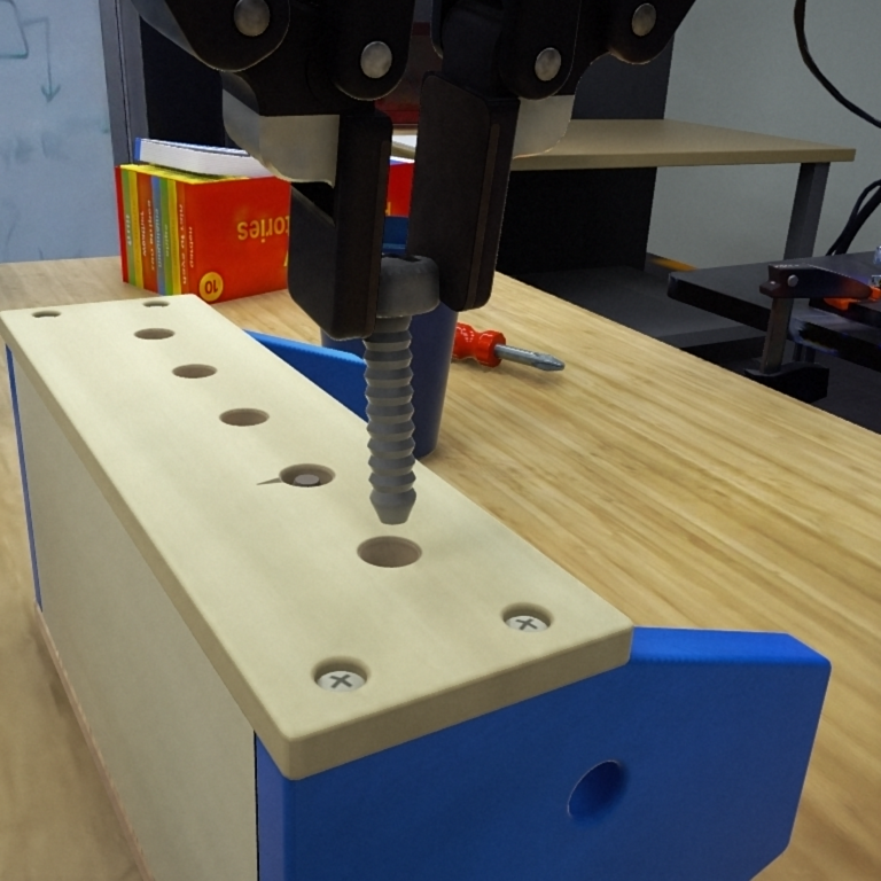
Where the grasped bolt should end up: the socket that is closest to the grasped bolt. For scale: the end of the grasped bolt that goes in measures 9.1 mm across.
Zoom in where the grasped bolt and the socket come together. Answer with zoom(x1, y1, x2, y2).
zoom(270, 330, 620, 680)
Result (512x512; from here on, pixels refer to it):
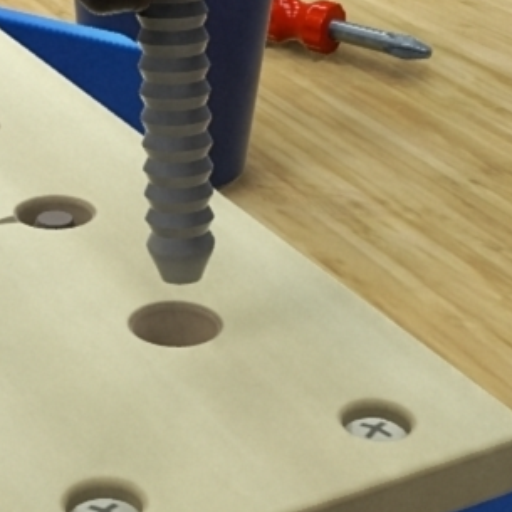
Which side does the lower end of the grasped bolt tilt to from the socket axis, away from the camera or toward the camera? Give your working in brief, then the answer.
If it were straight, the grasped bolt would be seen about 63° from end-on
It's seen about 69° from end-on
Its rear end leans 69 - 63 = 6° away from the camera, so its lower end points toward the camera
Answer: Toward
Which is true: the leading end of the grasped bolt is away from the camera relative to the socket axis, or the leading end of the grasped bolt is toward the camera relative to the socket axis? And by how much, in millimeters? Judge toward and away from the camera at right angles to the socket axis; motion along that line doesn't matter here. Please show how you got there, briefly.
Lower end at [181, 276], socket at [175, 322]
Gap along the axis ≈ 9.8 mm
Pushed straight in, it lands at [179, 341]
Its miss has a component of 18.7 px toward the camera
Scale that way ≈ 3.63 px/mm
Offset = 18.7 / 3.63 = 5.2 mm
Answer: Toward, 5.2 mm
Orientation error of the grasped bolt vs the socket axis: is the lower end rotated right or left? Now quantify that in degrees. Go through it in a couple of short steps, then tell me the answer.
Lower end at [181, 276]
30 mm back along its center line: [173, 55]
If it were straight, that would be at [190, 62]
The difference has a component of 16.8 px left
At about 7.98 px/mm, that's 16.8 / 7.98 = 2.1 mm
Its rear end leans asin(2.1 / 30) = 4° that way, so its lower end points right
Answer: Right, 4°
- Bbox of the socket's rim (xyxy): [131, 301, 219, 345]
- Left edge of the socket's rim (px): [130, 321]
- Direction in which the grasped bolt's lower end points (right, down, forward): [0.02, 0.96, 0.29]
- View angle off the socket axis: 61°
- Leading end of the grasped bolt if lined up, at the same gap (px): [177, 259]
